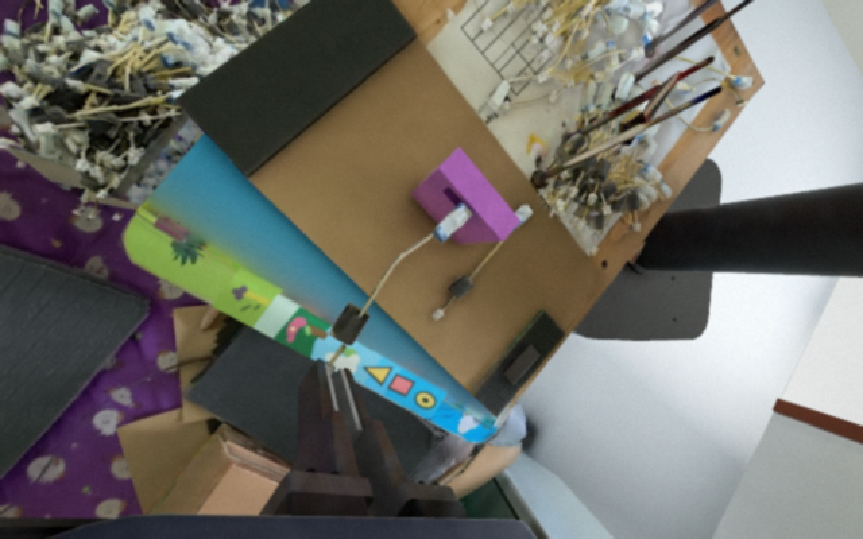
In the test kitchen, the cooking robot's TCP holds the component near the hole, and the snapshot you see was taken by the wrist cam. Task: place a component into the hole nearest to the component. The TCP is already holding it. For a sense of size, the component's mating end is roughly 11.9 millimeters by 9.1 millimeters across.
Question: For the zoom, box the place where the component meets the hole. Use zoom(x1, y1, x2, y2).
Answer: zoom(390, 120, 530, 260)
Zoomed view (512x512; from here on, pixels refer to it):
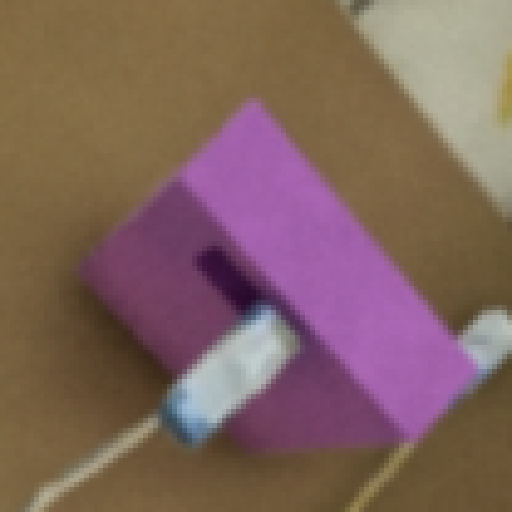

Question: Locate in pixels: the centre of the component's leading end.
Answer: [275, 326]

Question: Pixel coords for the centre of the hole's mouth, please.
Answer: [234, 286]

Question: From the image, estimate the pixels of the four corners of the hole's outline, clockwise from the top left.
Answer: [190, 260], [217, 243], [279, 313], [249, 325]

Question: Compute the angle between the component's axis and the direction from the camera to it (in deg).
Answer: 67 degrees

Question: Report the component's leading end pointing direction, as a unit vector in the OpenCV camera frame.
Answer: [0.66, -0.74, 0.16]

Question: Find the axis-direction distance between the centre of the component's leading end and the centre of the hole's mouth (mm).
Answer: 2.0 mm

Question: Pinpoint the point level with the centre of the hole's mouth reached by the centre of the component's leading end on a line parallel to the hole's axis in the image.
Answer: [282, 319]

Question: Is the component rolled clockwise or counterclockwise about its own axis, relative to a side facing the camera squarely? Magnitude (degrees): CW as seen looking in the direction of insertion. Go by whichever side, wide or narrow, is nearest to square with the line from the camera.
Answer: Hard to tell from this view: somewhere between 20 degrees clockwise and 17 degrees counterclockwise. I'd look again from closer, or from another side.

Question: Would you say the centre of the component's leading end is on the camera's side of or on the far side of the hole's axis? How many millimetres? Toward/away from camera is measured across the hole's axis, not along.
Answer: Can't tell exactly from this view: probably between 10.0 mm to the camera's side and 0.0 mm. A closer look or another angle would help.

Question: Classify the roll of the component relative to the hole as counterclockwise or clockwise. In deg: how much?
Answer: Unclear from this view: somewhere between 2 degrees counterclockwise and 39 degrees counterclockwise. A closer look or another angle would help.
